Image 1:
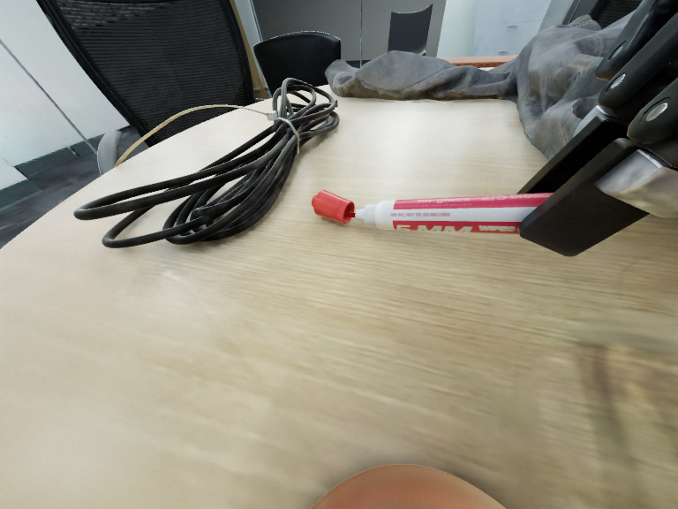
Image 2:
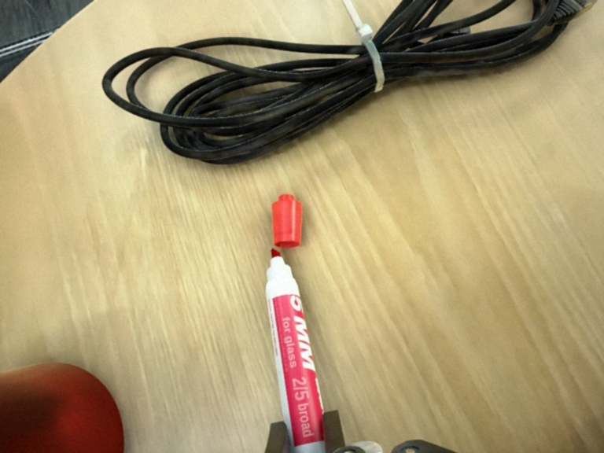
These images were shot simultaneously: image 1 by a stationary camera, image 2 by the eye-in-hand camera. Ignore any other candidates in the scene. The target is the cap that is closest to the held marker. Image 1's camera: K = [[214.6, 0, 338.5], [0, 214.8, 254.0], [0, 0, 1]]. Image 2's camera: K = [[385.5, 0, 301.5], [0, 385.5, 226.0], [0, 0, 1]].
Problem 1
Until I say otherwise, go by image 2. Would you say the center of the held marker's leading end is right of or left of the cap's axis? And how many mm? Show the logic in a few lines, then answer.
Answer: Leading end at [273, 249], cap at [287, 244]
Gap along the axis ≈ 3.7 mm
Pushed straight in, it lands at [273, 243]
Its miss has a component of 13.3 px left
Scale that way ≈ 1.82 px/mm
Offset = 13.3 / 1.82 = 7.3 mm
Answer: 7.3 mm left
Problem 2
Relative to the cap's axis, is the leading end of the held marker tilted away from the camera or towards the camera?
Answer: away
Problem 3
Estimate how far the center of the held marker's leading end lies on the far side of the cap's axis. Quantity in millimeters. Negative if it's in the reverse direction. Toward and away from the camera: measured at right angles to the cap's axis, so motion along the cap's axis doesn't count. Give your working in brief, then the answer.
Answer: Image 2: leading end at [273, 249], cap at [287, 244]
Image 1: leading end at [347, 215], cap at [348, 212]
Let g be the gap along the axis, d the offset away from image 2's camera, and s the offset to the right in image 2
s ≈ -7.3 mm
In image 2 it looks 2.6 mm out along the axis: 0.96 g + 0.28 d + 0.01 s = 2.6
In image 1 it looks 1.7 mm across the axis (down is positive): 0.82 d - 0.57 s = 1.7
Solving: g = 3.7 mm, d = -3.0 mm
Answer: -3.0
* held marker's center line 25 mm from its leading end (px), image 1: [386, 215]
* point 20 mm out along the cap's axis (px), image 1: [375, 222]
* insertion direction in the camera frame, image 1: [-0.82, -0.39, 0.43]
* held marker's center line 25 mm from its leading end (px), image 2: [280, 291]
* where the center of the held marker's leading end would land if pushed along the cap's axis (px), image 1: [342, 213]
